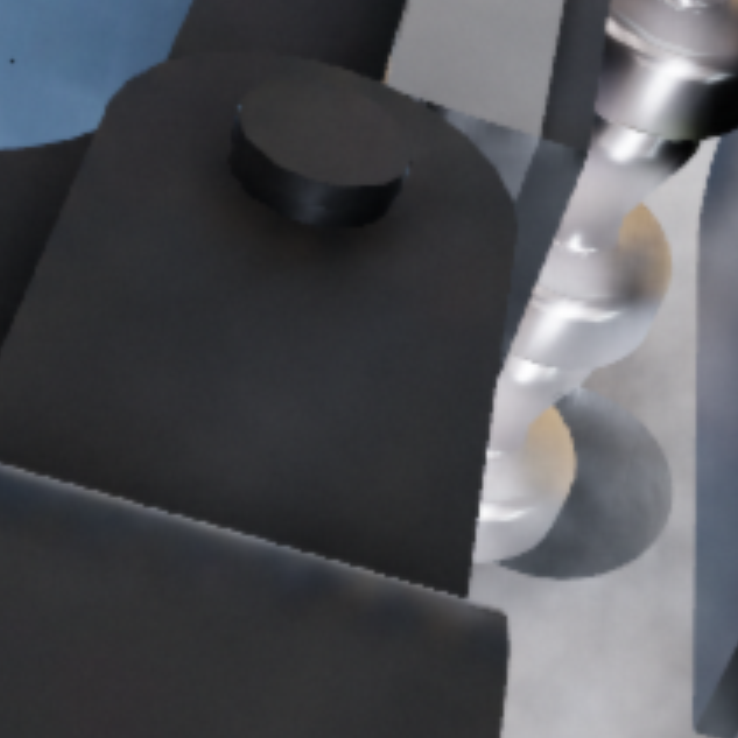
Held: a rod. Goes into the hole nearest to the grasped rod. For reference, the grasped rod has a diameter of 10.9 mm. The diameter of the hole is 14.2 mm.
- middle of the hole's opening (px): [550, 476]
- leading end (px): [459, 488]
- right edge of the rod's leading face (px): [552, 519]
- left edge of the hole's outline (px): [429, 448]
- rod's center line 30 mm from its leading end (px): [636, 89]
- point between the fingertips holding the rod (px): [672, 41]
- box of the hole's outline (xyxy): [427, 380, 672, 578]
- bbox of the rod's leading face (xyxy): [364, 412, 553, 568]
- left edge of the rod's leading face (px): [365, 456]
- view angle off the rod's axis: 43°
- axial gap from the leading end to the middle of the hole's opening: 2.6 mm
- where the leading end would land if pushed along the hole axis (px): [453, 516]
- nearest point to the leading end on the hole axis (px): [557, 448]
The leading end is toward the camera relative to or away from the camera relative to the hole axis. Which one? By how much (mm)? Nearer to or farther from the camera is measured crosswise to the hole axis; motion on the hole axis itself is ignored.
toward, 4.3 mm
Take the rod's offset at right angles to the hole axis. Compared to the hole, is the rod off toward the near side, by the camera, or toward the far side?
Toward the near side, 4.3 mm.
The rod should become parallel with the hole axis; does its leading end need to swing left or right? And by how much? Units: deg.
right, 8°
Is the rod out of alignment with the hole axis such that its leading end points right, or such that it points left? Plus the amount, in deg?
left, 8°
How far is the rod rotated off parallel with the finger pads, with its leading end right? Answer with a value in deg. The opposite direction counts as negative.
0
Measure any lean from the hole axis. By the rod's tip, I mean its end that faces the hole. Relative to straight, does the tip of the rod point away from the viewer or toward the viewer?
toward
